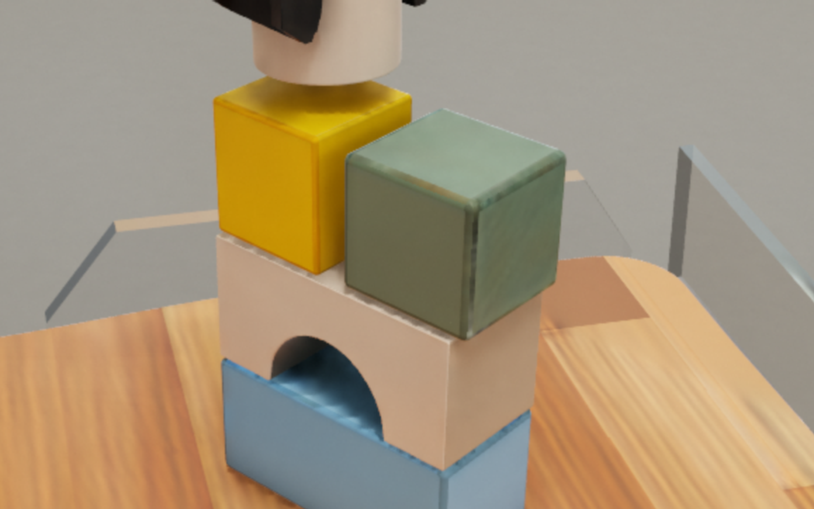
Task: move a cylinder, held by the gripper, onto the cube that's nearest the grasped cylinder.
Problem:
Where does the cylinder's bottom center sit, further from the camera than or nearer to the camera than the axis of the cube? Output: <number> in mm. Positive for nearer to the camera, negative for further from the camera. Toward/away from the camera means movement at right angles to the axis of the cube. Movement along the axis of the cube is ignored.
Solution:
-3.1
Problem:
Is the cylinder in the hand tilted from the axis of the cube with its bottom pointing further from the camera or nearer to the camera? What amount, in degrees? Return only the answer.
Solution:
Nearer, 3°
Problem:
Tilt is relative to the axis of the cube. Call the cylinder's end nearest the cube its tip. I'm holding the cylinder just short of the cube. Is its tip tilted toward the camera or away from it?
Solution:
Toward the camera.
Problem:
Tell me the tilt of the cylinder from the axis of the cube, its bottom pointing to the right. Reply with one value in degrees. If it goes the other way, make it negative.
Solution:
+1
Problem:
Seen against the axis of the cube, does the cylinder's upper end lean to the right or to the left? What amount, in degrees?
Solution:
Left, 1°
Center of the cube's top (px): [313, 94]
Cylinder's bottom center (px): [327, 60]
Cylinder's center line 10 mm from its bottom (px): [326, 10]
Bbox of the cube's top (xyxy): [209, 55, 415, 137]
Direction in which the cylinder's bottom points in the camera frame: [0.00, 0.89, 0.46]
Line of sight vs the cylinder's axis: 70°
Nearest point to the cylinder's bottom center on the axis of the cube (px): [312, 66]
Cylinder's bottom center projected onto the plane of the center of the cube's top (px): [327, 87]
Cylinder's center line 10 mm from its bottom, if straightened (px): [327, 11]
